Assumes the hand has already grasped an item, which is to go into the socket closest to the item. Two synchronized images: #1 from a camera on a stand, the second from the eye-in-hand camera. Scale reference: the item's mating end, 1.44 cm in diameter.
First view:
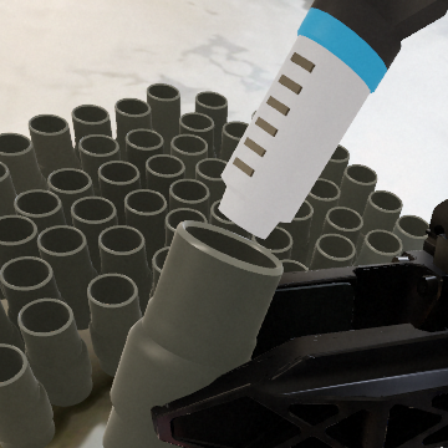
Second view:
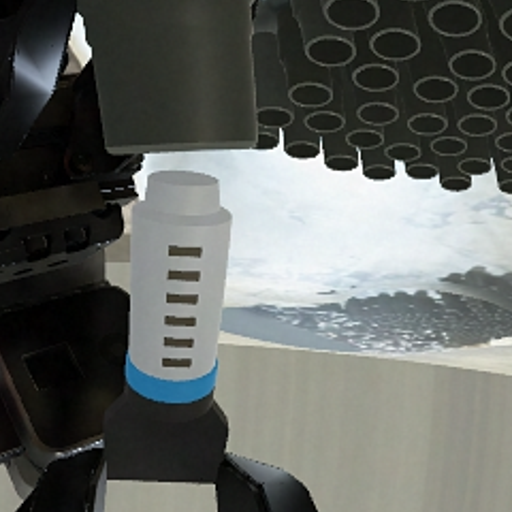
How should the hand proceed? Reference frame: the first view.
Tilt the item's back end 10 deg to the left and 2 deg toward the viewer, pivoting on its leading end. Then slide it straight in.
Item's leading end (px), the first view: (242, 223)
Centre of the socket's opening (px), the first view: (233, 244)
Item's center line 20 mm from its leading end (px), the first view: (301, 121)
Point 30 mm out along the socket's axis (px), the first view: (296, 73)
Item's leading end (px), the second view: (183, 177)
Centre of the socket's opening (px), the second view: (182, 148)
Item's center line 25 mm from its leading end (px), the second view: (174, 329)
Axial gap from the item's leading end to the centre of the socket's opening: 4.2 mm
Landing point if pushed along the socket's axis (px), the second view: (180, 148)
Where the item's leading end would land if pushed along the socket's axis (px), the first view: (234, 245)
